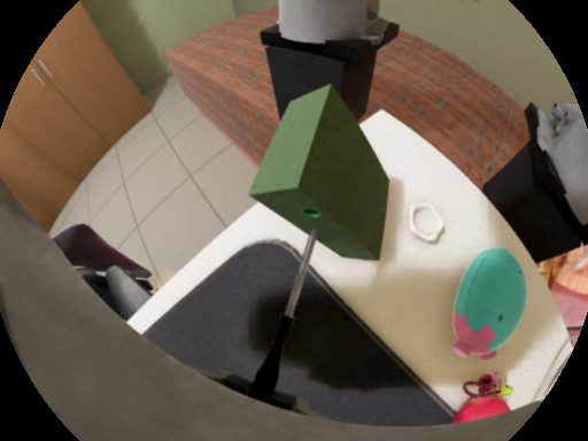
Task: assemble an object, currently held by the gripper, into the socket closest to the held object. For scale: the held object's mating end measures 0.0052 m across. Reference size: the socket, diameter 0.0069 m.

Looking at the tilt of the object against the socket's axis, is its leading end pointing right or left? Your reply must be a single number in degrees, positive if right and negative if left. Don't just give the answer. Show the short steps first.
Leading end at (315, 227)
50 mm back along its center line: (277, 348)
If it were straight, that would be at (279, 350)
The difference has a component of 2.9 px left
At about 2.68 px/mm, that's 2.9 / 2.68 = 1.1 mm
Its rear end leans asin(1.1 / 50) = 1° that way, so its leading end points right
Answer: +1
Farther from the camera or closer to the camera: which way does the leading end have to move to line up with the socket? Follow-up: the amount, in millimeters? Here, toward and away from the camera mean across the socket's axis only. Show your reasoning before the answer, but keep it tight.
Leading end at (315, 227), socket at (311, 212)
Gap along the axis ≈ 3.3 mm
Pushed straight in, it lands at (317, 219)
Its miss has a component of 5.2 px farther from the camera
Scale that way ≈ 0.92 px/mm
Offset = 5.2 / 0.92 = 5.7 mm
Answer: closer, 5.7 mm
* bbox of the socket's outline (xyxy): [302, 208, 320, 216]
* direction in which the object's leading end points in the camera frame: [0.30, -0.91, 0.29]
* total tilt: 2°
